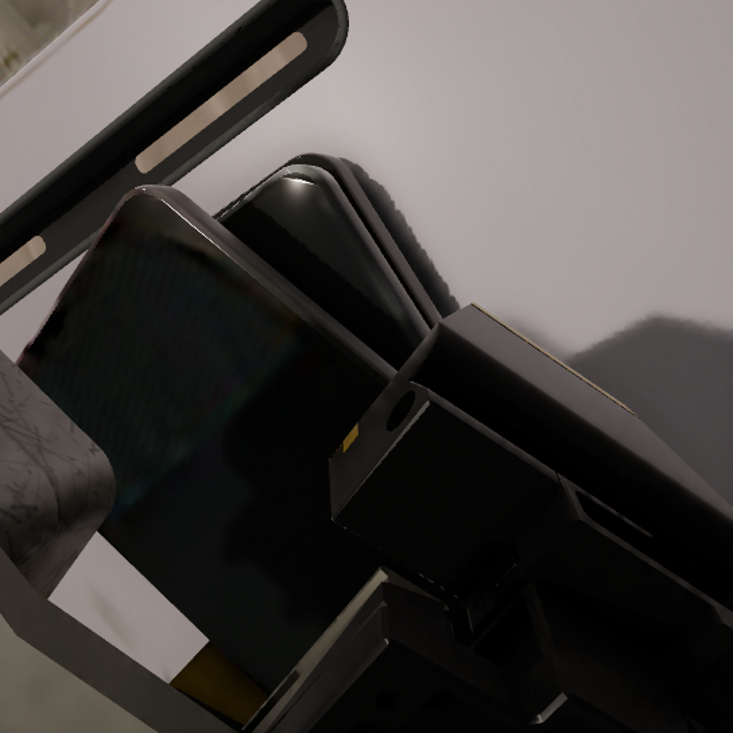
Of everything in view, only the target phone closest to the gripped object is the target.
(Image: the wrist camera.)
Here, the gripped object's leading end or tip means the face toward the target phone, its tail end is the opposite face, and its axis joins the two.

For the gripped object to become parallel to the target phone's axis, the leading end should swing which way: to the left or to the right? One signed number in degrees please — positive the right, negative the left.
1
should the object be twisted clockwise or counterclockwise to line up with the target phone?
clockwise
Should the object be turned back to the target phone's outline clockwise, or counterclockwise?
clockwise
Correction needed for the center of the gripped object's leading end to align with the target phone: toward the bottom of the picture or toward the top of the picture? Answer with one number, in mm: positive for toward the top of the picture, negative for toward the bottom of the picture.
-0.6
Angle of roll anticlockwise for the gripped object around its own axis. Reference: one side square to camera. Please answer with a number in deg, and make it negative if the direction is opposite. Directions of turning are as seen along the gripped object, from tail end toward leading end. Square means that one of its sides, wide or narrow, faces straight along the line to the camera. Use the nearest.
5
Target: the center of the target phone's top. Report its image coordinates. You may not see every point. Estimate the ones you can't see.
x=356, y=506
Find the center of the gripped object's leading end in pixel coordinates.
x=332, y=524
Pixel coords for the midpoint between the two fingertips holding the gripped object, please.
x=337, y=532
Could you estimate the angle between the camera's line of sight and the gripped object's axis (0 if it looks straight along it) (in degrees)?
27
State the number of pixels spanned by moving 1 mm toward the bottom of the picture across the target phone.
4.2
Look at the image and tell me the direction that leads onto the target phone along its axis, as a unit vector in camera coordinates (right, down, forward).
[0.36, -0.10, 0.93]
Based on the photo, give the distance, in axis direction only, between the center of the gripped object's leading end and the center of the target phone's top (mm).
15.4
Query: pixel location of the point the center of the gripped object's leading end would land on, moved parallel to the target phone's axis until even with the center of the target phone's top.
x=354, y=503
